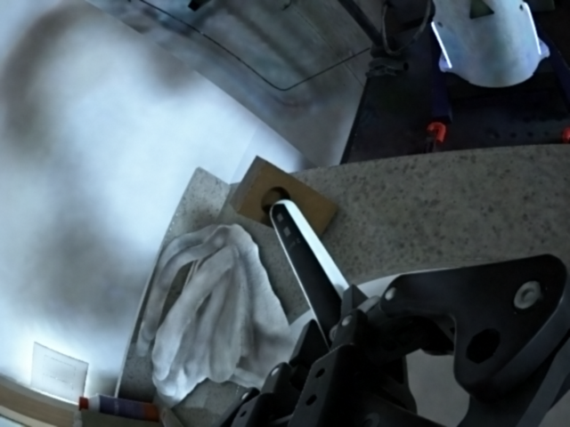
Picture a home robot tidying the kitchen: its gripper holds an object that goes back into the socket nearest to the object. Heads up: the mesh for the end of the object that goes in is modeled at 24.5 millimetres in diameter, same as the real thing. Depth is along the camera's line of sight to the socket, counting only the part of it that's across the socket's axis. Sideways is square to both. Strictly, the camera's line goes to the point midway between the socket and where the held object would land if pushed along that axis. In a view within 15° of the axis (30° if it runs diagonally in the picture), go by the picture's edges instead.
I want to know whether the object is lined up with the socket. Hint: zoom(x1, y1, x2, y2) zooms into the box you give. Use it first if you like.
zoom(190, 140, 340, 290)
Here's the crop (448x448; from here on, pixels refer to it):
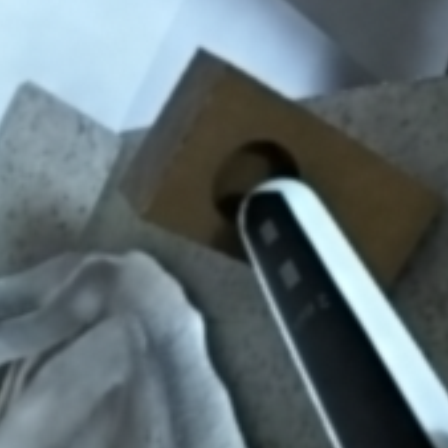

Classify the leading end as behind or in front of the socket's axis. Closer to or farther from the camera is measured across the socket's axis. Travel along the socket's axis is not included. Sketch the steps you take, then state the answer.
Leading end at [277, 212], socket at [256, 185]
Gap along the axis ≈ 7.2 mm
Pushed straight in, it lands at [266, 202]
Its miss has a component of 18.6 px away from the viewer
Scale that way ≈ 2.85 px/mm
Offset = 18.6 / 2.85 = 6.5 mm
Final answer: behind

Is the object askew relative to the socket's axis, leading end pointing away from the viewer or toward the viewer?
away

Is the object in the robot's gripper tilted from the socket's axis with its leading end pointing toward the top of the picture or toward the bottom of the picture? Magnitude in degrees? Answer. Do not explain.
up, 12°

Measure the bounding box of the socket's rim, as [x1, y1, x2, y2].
[211, 139, 299, 229]

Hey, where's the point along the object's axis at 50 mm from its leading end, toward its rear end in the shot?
[334, 320]

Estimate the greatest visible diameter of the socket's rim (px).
95 px

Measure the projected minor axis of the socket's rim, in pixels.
81 px

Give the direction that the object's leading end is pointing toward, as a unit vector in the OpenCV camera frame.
[-0.28, -0.52, 0.81]

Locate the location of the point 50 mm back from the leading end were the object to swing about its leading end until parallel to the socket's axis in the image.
[369, 292]
